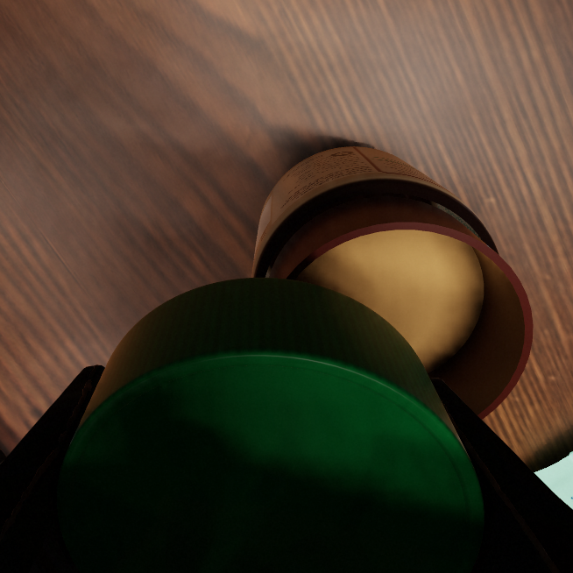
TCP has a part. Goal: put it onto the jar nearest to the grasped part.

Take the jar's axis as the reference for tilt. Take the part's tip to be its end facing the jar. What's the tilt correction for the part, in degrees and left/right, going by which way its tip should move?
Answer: 1.5° right
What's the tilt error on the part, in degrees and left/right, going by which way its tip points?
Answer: 1.5° left
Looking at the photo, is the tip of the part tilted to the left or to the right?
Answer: To the left.
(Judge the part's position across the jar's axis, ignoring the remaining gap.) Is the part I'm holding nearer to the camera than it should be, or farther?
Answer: It's farther than it should be.
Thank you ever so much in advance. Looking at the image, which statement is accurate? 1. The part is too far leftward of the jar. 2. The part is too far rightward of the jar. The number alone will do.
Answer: 1
